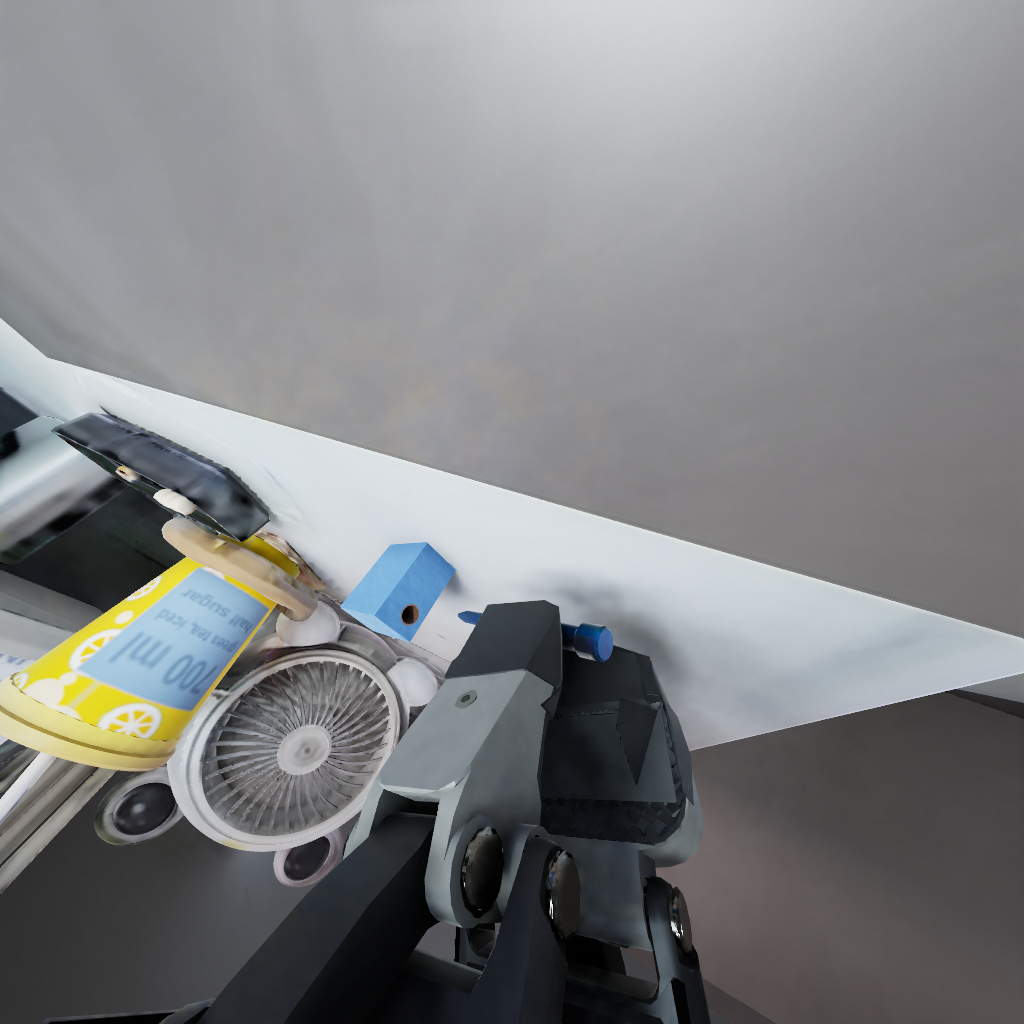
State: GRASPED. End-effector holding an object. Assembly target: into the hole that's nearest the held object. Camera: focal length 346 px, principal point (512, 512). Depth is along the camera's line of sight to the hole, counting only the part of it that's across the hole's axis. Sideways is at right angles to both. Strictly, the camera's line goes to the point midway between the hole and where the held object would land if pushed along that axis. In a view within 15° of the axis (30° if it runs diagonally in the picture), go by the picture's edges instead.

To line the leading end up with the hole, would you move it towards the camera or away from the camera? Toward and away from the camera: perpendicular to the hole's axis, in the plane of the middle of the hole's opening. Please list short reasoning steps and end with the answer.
Leading end at (459, 615), hole at (410, 614)
Gap along the axis ≈ 28.9 mm
Pushed straight in, it lands at (415, 607)
Its miss has a component of 3.4 px away from the camera
Scale that way ≈ 2.18 px/mm
Offset = 3.4 / 2.18 = 1.6 mm
Final answer: Towards

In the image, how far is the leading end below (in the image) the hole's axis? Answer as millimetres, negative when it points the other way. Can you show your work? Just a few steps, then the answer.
Leading end at (459, 615), hole at (410, 614)
Gap along the axis ≈ 28.9 mm
Pushed straight in, it lands at (415, 607)
Its miss has a component of 8.1 px up in the image
Scale that way ≈ 2.64 px/mm
Offset = 8.1 / 2.64 = 3.1 mm
Final answer: -3.1

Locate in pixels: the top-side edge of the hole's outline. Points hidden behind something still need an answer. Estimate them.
(412, 605)

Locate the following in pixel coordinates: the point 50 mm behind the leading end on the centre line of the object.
(584, 639)

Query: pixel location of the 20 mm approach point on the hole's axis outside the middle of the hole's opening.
(439, 620)

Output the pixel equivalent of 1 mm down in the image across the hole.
2.7

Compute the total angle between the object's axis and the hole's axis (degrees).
1°
